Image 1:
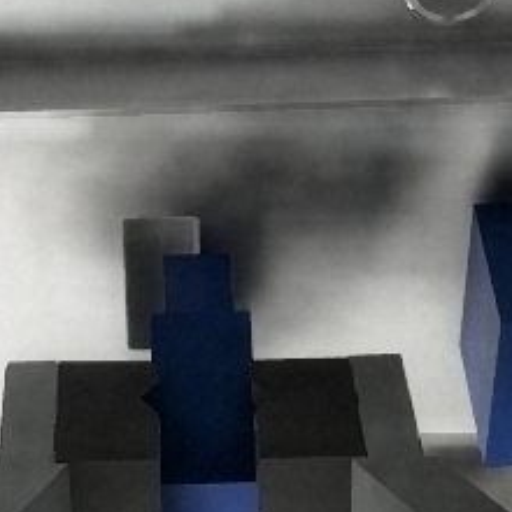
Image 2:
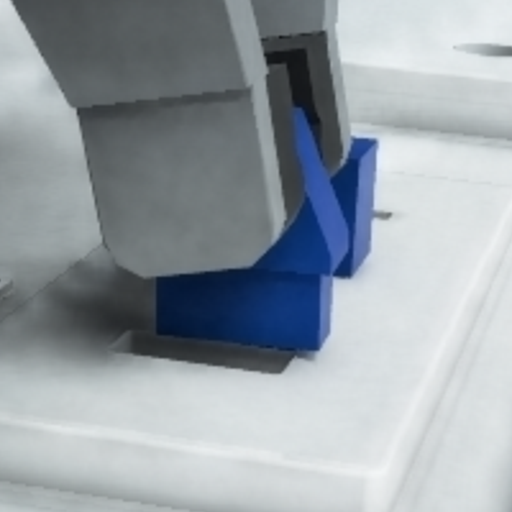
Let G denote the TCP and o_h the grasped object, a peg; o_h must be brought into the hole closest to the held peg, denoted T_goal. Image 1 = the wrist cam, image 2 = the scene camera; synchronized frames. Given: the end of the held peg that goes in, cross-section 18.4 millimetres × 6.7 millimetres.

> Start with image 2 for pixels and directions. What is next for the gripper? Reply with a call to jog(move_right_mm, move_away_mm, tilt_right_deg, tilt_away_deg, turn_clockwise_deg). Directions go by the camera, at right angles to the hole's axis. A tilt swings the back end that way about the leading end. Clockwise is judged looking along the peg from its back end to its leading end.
jog(-4.5, -2.6, 2, 0, 1)
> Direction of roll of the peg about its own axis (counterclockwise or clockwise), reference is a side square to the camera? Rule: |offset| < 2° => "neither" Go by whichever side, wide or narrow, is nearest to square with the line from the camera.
Clockwise
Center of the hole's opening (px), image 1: (162, 285)
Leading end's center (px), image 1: (199, 318)
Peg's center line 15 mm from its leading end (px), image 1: (205, 432)
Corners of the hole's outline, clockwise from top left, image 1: (122, 219), (198, 216), (200, 348), (128, 350)
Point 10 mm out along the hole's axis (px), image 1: (166, 360)
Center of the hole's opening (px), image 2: (202, 350)
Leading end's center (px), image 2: (244, 333)
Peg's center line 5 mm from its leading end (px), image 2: (245, 290)
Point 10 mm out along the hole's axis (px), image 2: (206, 264)
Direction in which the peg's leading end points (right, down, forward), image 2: [-0.04, 0.95, 0.30]
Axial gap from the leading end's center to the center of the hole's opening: 1.3 mm
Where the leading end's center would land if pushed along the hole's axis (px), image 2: (243, 344)
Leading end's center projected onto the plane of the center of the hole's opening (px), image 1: (198, 308)
